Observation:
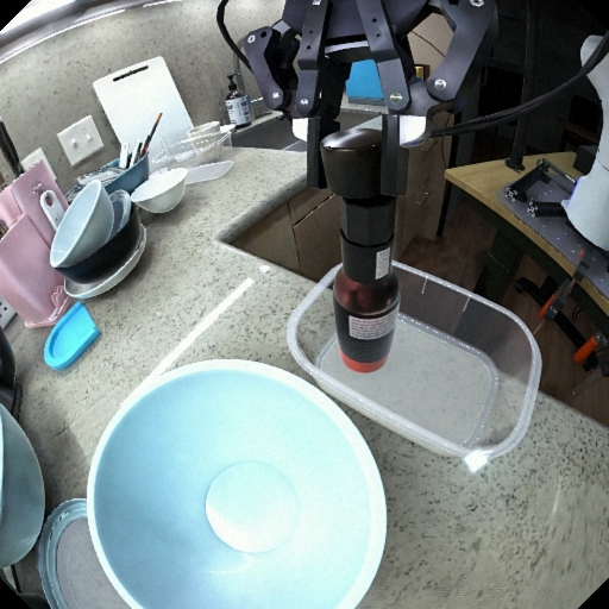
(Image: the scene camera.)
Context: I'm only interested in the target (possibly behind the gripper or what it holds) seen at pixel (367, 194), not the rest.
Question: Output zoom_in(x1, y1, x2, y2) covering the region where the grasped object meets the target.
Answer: zoom_in(290, 120, 420, 250)
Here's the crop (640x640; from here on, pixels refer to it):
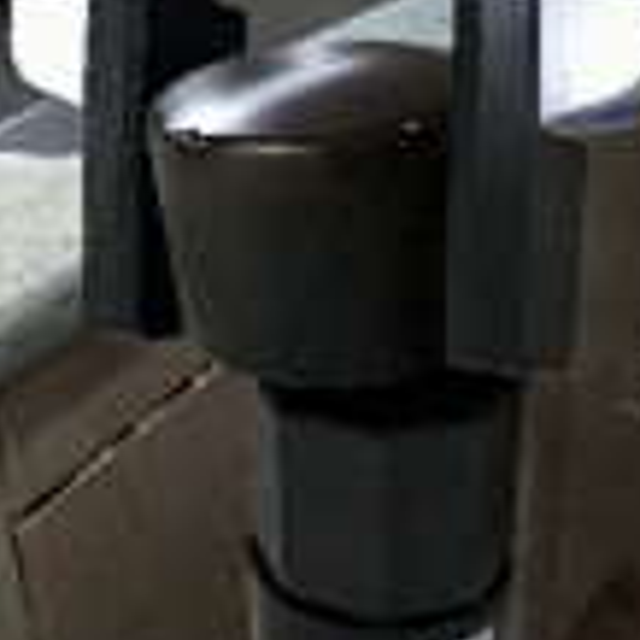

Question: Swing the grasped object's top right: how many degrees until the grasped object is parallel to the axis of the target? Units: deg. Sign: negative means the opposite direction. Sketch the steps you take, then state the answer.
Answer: Bottom at (347, 309)
20 mm back along its center line: (322, 135)
If it were straight, that would be at (341, 134)
The difference has a component of 18.7 px left
At about 10.19 px/mm, that's 18.7 / 10.19 = 1.8 mm
Its top leans asin(1.8 / 20) = 5° that way, so its bottom points right
Answer: +5

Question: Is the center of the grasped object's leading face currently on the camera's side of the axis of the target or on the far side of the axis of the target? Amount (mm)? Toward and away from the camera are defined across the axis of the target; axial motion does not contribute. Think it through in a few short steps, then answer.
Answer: Bottom at (347, 309), target at (383, 369)
Gap along the axis ≈ 3.2 mm
Pushed straight on, it lands at (347, 336)
Its miss has a component of 32.4 px away from the camera
Scale that way ≈ 4.37 px/mm
Offset = 32.4 / 4.37 = 7.4 mm
Answer: 7.4 mm to the far side

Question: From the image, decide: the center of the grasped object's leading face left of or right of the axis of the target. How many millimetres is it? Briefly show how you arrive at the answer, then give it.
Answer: Bottom at (347, 309), target at (383, 369)
Gap along the axis ≈ 3.2 mm
Pushed straight on, it lands at (347, 336)
Its miss has a component of 35.7 px left
Scale that way ≈ 9.56 px/mm
Offset = 35.7 / 9.56 = 3.7 mm
Answer: 3.7 mm left

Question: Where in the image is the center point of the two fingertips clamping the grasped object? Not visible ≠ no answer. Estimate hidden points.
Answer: (326, 350)

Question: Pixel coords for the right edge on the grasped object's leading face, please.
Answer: (509, 300)

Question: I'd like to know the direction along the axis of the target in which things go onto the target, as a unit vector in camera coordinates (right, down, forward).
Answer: [0.13, 0.63, 0.76]

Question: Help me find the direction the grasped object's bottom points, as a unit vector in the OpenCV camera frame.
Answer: [0.22, 0.63, 0.75]
